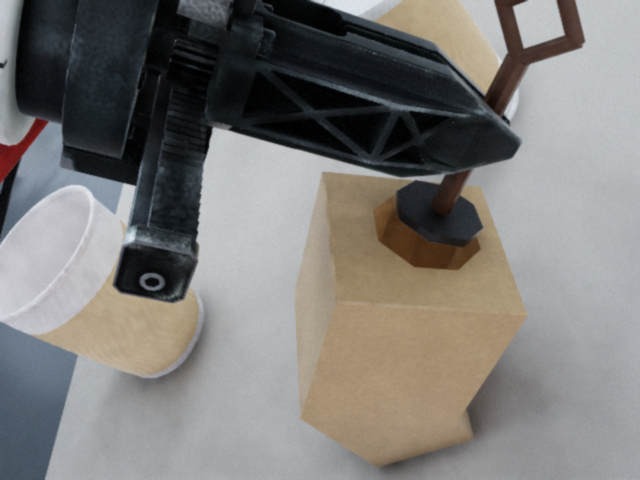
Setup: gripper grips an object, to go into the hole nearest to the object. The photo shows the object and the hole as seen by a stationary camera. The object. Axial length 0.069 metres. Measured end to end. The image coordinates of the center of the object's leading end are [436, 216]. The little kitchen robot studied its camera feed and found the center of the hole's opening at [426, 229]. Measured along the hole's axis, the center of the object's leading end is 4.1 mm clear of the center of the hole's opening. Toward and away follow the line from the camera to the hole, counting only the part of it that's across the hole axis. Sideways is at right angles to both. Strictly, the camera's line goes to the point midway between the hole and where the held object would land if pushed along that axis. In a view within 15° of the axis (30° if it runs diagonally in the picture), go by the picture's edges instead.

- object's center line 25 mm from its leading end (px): [474, 142]
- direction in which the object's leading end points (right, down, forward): [-0.28, 0.73, 0.63]
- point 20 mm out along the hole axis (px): [448, 175]
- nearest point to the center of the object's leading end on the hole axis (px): [430, 219]
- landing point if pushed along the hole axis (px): [431, 226]
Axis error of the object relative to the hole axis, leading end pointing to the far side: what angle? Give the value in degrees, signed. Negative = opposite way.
-6
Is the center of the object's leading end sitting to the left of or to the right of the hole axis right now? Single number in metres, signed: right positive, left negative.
0.0011
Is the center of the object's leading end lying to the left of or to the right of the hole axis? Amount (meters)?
0.0011 m right
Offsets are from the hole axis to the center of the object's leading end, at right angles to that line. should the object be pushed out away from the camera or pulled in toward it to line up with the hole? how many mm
pulled in toward the camera, 1.9 mm
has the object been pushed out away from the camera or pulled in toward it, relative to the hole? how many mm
pushed out away from the camera, 1.9 mm
